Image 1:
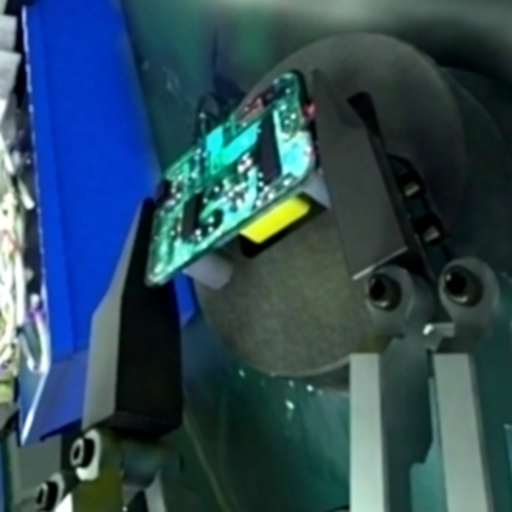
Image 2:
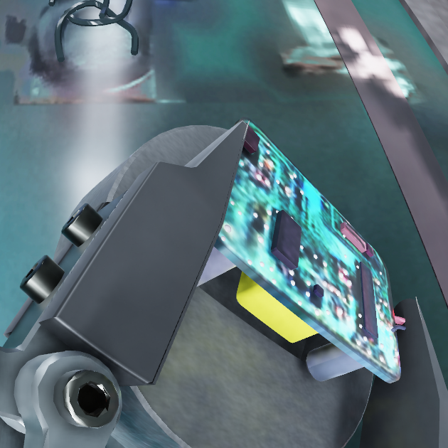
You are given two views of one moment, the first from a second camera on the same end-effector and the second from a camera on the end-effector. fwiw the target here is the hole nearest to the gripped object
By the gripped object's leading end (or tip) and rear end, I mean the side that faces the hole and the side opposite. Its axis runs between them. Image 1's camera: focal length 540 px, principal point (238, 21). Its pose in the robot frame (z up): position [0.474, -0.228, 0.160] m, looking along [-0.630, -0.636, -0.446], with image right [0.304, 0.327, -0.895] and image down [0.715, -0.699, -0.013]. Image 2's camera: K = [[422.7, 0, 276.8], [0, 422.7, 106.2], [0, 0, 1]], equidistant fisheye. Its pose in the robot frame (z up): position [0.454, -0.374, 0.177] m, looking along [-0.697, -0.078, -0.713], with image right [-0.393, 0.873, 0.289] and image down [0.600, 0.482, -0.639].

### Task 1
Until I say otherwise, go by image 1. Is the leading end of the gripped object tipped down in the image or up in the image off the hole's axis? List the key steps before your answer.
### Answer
Leading end at (275, 209)
20 mm back along its center line: (226, 176)
If it were straight, that would be at (226, 183)
The difference has a component of 6.1 px up in the image
At about 3.74 px/mm, that's 6.1 / 3.74 = 1.6 mm
Its rear end leans asin(1.6 / 20) = 5° that way, so its leading end points down in the image
Answer: down
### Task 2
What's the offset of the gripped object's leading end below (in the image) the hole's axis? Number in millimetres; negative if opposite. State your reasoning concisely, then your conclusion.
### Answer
Leading end at (275, 209), hole at (302, 176)
Gap along the axis ≈ 5.0 mm
Pushed straight in, it lands at (287, 215)
Its miss has a component of 41.5 px down in the image
Scale that way ≈ 3.42 px/mm
Offset = 41.5 / 3.42 = 12.1 mm
Answer: +12.1
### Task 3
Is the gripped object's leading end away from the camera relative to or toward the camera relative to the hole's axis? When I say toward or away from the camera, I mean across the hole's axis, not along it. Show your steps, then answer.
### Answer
Image 1: leading end at (275, 209), hole at (302, 176)
Image 2: leading end at (258, 293), hole at (273, 289)
Let g be the gap along the axis, d the offset away from image 1's camera, and s the offset downward in image 1
s ≈ 12.1 mm
In image 1 it looks 2.2 mm out along the axis: 0.74 g + 0.67 d - 0.03 s = 2.2
In image 2 it looks -0.3 mm across the axis (down is positive): -0.99 d - 0.15 s = -0.3
Solving: g = 4.8 mm, d = -1.5 mm
Answer: toward
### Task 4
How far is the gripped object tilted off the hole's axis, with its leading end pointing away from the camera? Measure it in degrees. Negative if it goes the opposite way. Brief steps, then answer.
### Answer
Leading end at (275, 209)
20 mm back along its center line: (226, 176)
If it were straight, that would be at (226, 183)
The difference has a component of 3.8 px away from the camera
At about 2.12 px/mm, that's 3.8 / 2.12 = 1.8 mm
Its rear end leans asin(1.8 / 20) = 5° that way, so its leading end points toward the camera
Answer: -5
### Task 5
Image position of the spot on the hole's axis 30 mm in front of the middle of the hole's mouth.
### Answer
(231, 134)
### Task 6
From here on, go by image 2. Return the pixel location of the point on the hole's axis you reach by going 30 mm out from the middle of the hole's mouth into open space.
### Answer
(366, 251)
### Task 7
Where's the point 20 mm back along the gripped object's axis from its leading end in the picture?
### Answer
(325, 259)
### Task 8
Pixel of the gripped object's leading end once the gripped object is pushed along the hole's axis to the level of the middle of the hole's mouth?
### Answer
(244, 298)
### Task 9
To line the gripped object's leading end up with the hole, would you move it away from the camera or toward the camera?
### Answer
away
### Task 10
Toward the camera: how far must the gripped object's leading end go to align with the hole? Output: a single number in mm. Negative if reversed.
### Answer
-12.3
